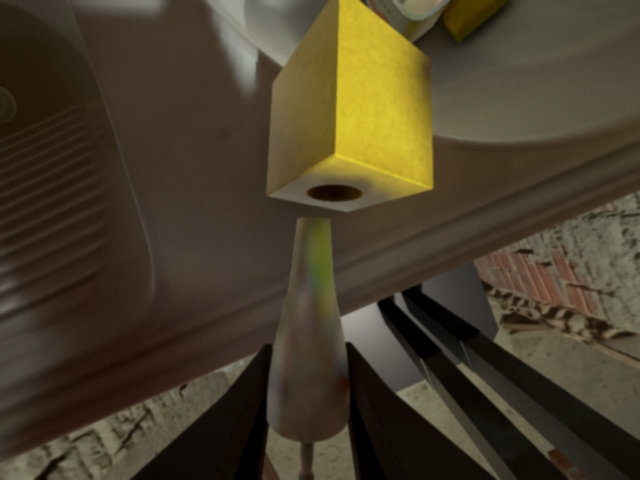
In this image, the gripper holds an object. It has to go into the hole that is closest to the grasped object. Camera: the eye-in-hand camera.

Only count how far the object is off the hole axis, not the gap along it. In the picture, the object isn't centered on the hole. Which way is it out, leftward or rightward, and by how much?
Leftward, 7.3 mm

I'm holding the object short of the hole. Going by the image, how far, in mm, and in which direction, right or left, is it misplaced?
7.3 mm, left

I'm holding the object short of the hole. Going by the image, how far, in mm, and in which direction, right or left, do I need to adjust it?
7.3 mm, right

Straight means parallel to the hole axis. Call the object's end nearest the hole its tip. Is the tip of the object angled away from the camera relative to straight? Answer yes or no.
no
